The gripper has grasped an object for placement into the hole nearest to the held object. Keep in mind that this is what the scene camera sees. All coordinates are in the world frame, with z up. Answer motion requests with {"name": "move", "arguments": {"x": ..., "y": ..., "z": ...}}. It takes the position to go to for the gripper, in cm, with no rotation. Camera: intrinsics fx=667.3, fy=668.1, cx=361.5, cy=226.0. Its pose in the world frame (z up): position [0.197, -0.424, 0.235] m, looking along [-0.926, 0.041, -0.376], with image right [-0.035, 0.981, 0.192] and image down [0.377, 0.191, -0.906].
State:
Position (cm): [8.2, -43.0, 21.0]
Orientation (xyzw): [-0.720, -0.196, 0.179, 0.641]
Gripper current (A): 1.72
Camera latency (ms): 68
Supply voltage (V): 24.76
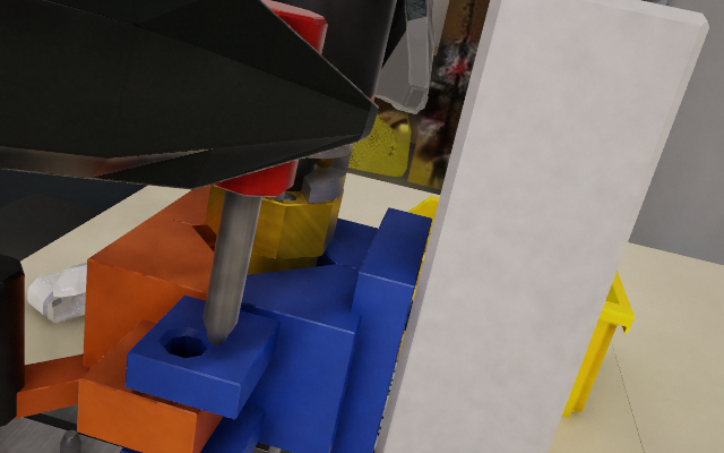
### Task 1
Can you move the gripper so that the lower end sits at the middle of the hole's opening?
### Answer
{"name": "move", "arguments": {"x": 8.2, "y": -43.6, "z": 20.9}}
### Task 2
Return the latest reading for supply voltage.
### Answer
24.76 V
